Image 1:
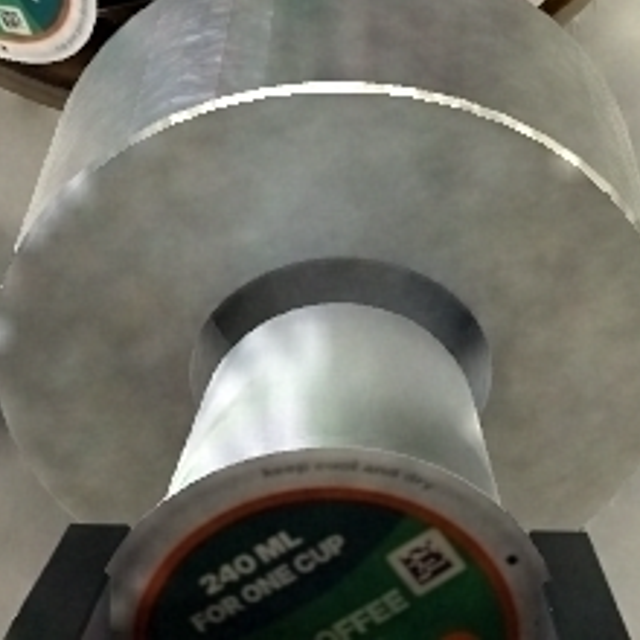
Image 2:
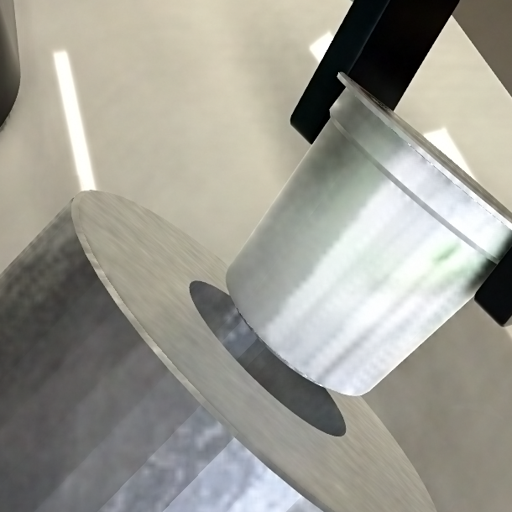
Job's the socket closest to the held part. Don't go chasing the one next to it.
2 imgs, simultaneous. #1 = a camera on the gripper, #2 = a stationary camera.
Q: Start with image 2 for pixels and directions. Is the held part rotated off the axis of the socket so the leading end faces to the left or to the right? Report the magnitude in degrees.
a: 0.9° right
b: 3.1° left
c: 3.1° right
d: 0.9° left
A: c
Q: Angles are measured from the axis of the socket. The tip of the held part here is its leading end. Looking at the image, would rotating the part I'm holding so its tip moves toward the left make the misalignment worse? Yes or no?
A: No
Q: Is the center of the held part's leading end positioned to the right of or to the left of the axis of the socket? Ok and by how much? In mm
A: 0 mm
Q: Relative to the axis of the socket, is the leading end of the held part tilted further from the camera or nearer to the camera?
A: further
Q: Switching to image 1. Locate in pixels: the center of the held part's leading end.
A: (339, 414)
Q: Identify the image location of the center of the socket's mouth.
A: (342, 378)
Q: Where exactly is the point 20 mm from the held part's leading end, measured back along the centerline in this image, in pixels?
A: (334, 506)
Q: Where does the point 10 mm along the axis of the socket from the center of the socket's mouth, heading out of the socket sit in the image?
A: (340, 429)
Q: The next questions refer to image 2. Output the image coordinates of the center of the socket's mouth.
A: (269, 355)
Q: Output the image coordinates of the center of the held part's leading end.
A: (294, 333)
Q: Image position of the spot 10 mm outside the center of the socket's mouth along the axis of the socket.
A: (305, 318)
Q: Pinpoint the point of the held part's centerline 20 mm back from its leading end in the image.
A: (359, 257)
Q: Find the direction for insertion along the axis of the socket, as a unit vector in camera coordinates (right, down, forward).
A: [-0.69, 0.72, 0.03]
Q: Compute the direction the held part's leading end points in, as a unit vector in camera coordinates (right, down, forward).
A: [-0.64, 0.75, 0.18]
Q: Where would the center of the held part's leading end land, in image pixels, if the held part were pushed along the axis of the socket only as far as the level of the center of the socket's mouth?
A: (271, 356)
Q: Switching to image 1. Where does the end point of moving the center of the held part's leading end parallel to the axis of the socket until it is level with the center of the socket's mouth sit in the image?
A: (340, 382)
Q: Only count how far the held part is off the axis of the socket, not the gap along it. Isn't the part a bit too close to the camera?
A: No
